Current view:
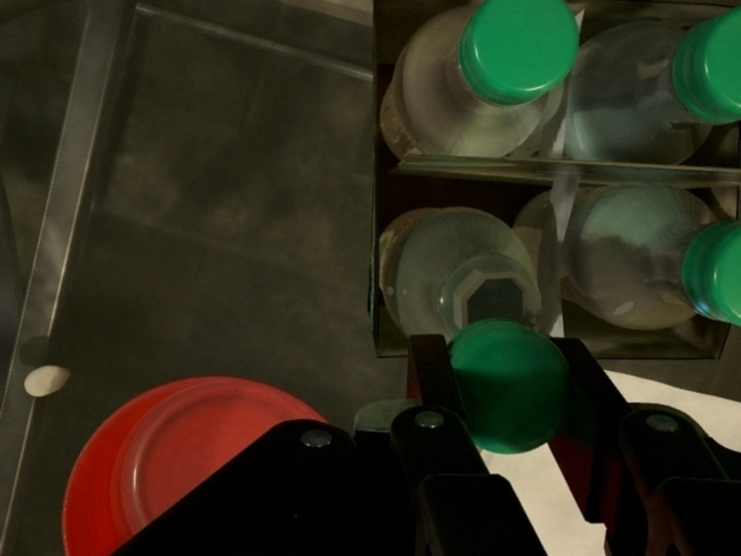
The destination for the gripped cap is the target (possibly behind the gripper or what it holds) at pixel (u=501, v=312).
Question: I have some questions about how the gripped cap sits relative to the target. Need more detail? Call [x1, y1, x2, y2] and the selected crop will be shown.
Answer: [390, 230, 650, 490]
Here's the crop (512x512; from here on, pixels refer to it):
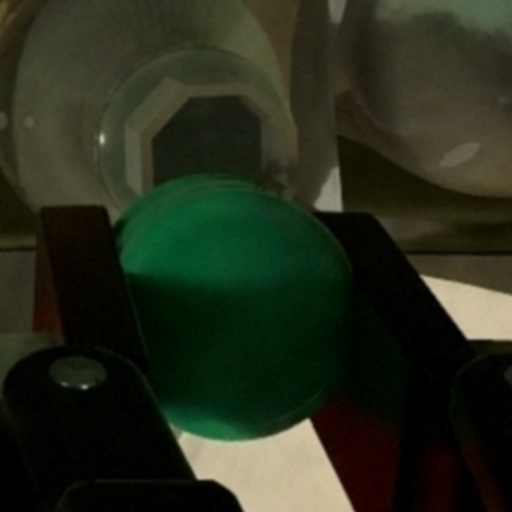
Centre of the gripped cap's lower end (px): [208, 288]
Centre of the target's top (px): [219, 163]
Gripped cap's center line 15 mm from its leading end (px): [235, 316]
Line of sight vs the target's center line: 15 degrees
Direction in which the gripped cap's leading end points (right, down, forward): [-0.01, -0.06, 1.00]
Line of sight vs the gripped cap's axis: 15 degrees
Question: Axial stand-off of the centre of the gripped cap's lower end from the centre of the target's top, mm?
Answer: Hard to tell when looking along the axis: roughly 7 to 27 mm. A look from the side would settle it.
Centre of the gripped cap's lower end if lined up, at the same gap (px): [252, 185]
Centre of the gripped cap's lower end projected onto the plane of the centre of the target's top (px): [180, 257]
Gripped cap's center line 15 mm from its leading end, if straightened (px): [240, 322]
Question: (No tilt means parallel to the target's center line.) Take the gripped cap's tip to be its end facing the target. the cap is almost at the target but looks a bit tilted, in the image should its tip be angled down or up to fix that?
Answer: its tip should be angled up.
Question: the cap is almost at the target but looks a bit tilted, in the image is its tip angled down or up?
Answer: its tip is angled down.
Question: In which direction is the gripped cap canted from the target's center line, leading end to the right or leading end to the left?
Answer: Right
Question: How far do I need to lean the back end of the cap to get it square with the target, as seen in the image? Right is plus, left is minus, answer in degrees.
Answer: 2°
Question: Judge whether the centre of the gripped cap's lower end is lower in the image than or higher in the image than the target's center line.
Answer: Lower
